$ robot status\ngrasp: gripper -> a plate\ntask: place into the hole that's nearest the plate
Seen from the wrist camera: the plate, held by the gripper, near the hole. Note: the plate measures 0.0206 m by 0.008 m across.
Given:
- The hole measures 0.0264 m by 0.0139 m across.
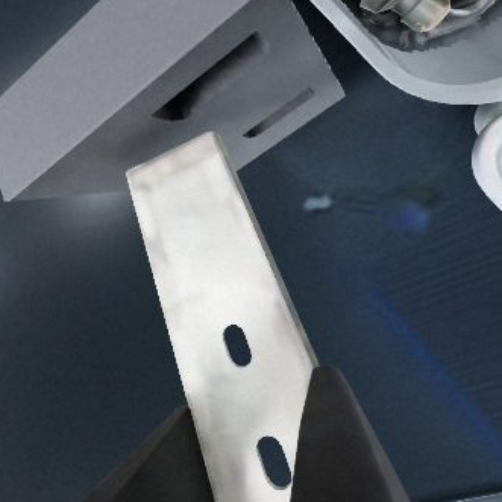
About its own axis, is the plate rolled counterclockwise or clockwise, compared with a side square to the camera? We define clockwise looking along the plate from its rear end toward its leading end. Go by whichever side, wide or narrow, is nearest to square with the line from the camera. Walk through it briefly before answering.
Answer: Across its leading end, its midline runs from [133, 173] to [218, 133]
Square to the camera, that would run from [128, 170] to [220, 137]
So it's rolled about 17° counterclockwise
So: counterclockwise
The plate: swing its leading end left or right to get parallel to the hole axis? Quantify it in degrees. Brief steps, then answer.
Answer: Leading end at [174, 154]
50 mm back along its center line: [288, 480]
If it were straight, that would be at [338, 445]
The difference has a component of 56.6 px left
At about 6.9 px/mm, that's 56.6 / 6.9 = 8.2 mm
Its rear end leans asin(8.2 / 50) = 9° that way, so its leading end points right
So: 9° left
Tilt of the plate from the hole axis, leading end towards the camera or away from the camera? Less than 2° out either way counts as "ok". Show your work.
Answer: If it were straight, the plate would be seen about 74° from end-on
It's seen about 71° from end-on
Its rear end leans 74 - 71 = 3° towards the camera, so its leading end points away from the camera
So: away
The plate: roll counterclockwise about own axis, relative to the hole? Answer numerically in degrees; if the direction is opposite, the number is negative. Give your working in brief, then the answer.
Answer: Across its leading end, its midline runs from [133, 173] to [218, 133]
Matched to the hole, that would run from [136, 174] to [215, 131]
So it's rolled about 9° clockwise
So: -9
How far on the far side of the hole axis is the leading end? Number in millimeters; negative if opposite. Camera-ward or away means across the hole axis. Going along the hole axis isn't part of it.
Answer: 5.6
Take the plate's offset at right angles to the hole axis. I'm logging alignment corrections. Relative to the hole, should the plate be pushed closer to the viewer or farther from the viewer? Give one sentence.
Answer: It should be pushed closer to the viewer.
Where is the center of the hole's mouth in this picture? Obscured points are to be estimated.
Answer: [214, 82]
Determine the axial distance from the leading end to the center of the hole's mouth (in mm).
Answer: 6.8
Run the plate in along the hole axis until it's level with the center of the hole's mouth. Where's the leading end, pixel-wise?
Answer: [159, 127]
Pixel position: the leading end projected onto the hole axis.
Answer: [232, 109]
